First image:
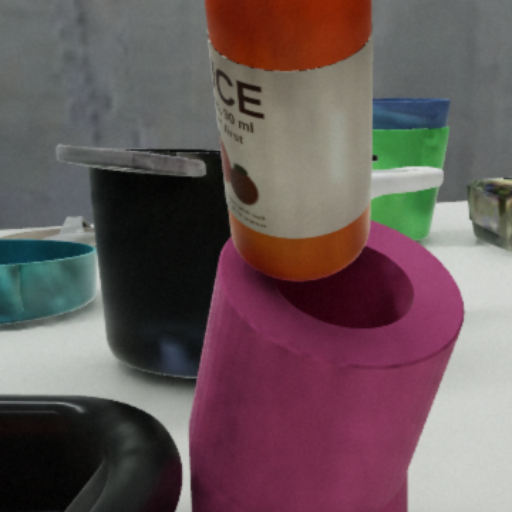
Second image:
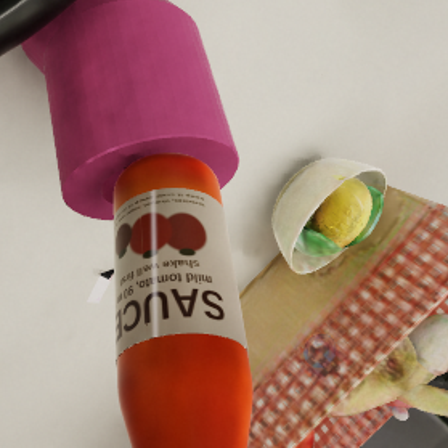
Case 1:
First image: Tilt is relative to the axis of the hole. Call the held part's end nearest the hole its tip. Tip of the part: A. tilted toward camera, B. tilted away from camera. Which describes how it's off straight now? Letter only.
B
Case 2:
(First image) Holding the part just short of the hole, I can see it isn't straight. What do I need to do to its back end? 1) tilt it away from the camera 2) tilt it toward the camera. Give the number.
1
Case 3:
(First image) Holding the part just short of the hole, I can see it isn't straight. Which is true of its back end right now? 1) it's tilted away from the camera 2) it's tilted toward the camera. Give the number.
2
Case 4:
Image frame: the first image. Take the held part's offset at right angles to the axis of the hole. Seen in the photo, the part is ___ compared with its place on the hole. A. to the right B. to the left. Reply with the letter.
B
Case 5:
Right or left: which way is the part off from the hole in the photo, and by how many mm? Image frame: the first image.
Left, 10.5 mm
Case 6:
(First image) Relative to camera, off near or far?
Far
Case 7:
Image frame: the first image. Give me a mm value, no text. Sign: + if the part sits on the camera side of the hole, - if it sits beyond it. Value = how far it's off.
-3.0
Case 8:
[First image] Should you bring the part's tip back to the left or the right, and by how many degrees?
The left, 12.2°
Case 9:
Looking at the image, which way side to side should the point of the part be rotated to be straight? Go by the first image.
Left
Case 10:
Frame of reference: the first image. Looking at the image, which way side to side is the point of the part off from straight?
Right
